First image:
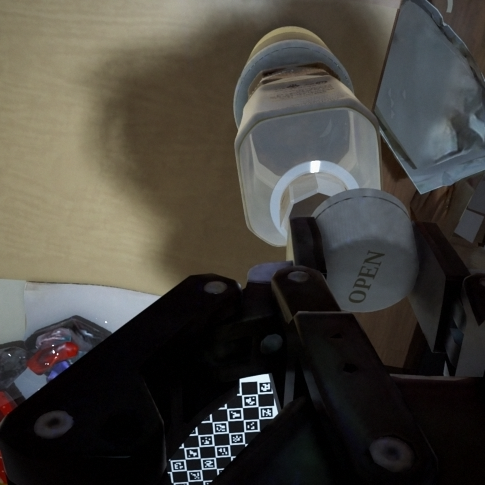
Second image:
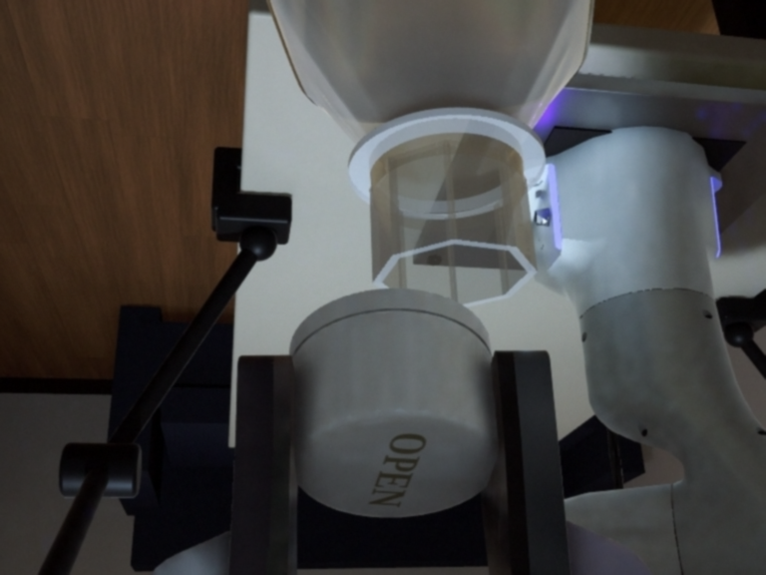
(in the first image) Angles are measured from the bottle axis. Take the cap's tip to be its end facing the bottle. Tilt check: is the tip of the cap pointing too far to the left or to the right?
right
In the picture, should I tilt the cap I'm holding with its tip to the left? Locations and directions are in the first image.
Yes
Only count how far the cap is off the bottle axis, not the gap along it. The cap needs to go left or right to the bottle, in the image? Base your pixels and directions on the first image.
Left
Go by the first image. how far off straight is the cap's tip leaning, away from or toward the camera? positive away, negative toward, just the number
-16°
